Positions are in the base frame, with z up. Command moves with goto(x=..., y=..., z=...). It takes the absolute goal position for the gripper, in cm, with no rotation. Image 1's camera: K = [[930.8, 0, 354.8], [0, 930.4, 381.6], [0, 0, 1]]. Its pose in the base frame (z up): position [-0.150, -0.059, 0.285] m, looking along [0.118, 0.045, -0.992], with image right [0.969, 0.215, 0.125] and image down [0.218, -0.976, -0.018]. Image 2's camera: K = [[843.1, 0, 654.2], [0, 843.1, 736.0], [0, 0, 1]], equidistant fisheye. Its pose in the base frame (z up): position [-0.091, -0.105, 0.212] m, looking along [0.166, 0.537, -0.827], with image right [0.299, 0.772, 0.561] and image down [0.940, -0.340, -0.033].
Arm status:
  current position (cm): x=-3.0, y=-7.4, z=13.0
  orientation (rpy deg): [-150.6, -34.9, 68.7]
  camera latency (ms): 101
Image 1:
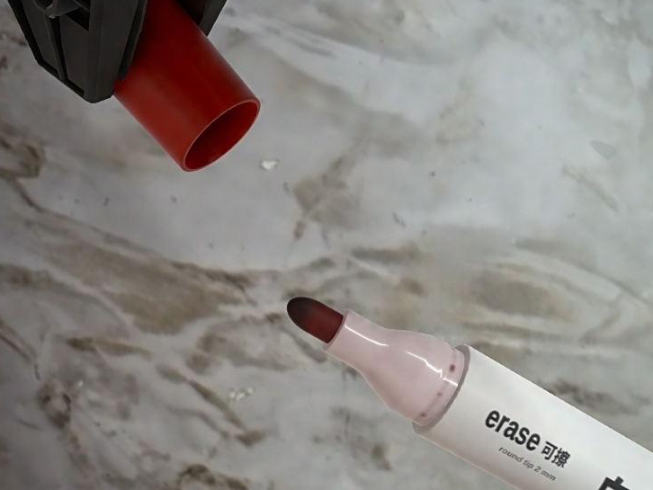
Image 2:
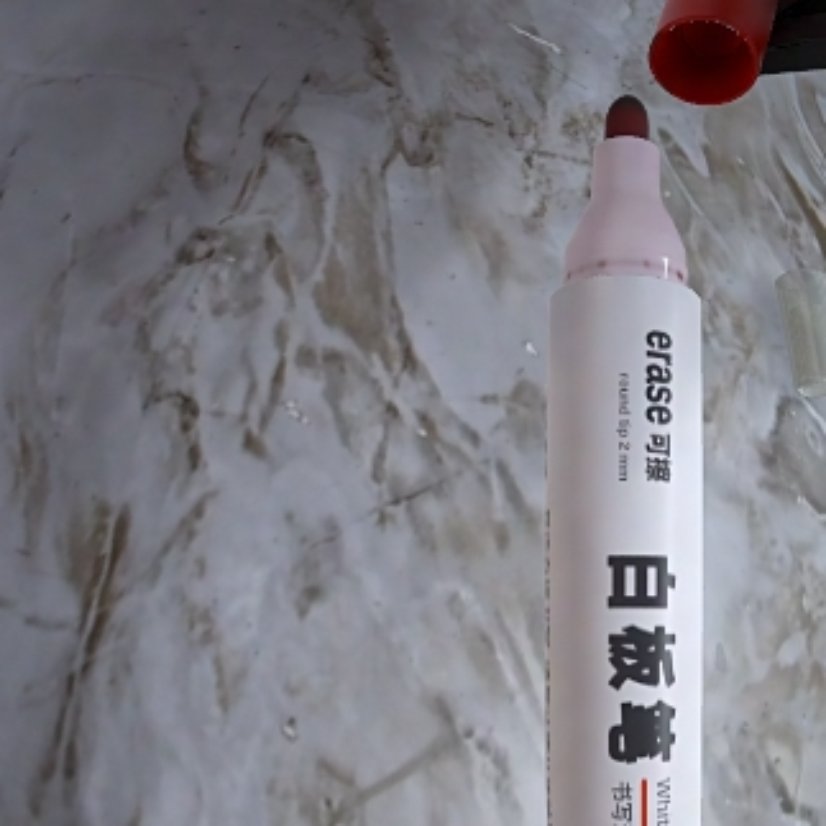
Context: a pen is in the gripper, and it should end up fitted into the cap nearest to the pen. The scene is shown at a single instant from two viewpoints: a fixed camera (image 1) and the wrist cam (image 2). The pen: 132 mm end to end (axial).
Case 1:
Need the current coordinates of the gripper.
x=-3.0, y=-7.4, z=13.0
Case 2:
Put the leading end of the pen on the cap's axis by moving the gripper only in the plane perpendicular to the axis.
goto(x=-2.4, y=-6.7, z=12.7)
